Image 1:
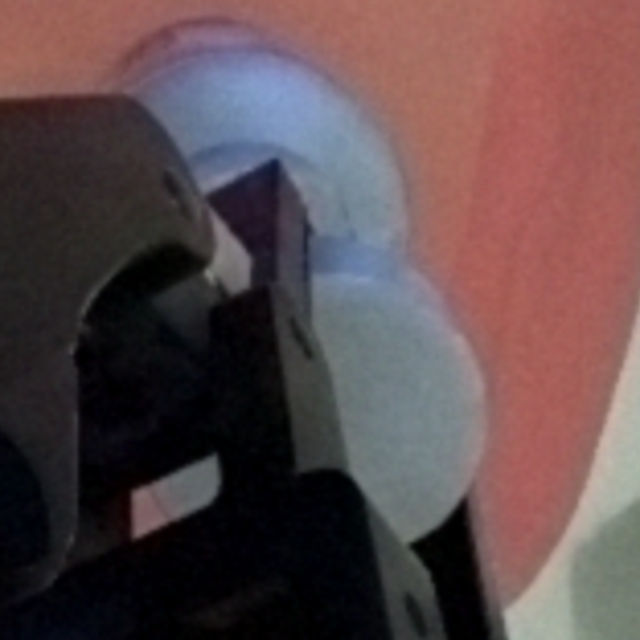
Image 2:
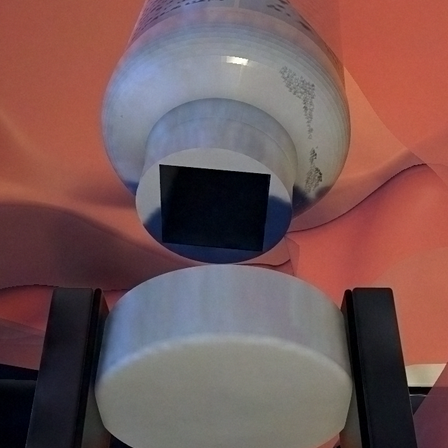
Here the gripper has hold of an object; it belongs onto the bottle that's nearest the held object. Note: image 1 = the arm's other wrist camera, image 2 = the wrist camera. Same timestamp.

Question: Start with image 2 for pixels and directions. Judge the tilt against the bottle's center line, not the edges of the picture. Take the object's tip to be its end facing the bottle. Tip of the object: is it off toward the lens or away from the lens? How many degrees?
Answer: Toward the lens, 2°

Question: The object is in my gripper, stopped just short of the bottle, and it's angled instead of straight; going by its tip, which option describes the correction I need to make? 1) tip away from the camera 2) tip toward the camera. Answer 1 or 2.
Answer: 1

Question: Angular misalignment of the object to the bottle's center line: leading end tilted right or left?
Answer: Left
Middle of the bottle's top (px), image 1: [253, 275]
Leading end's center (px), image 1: [301, 387]
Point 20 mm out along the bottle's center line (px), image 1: [268, 320]
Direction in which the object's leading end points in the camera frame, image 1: [-0.09, -0.39, 0.92]
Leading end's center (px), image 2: [226, 342]
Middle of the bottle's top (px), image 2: [213, 210]
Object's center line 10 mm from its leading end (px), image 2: [225, 398]
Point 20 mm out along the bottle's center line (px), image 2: [200, 287]
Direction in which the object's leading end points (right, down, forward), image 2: [-0.01, -0.71, 0.71]
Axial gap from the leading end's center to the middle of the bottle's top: 0.031 m
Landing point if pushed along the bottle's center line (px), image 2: [241, 212]
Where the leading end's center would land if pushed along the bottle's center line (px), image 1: [273, 307]

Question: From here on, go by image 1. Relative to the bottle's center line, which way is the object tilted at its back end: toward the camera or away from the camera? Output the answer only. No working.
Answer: Away

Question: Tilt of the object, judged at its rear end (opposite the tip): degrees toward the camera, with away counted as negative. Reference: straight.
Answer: -5°

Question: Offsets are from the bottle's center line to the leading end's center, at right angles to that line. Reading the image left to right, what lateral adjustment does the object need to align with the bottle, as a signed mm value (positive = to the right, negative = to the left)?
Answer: -1 mm

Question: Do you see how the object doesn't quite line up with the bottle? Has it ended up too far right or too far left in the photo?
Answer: It's ended up too far right.
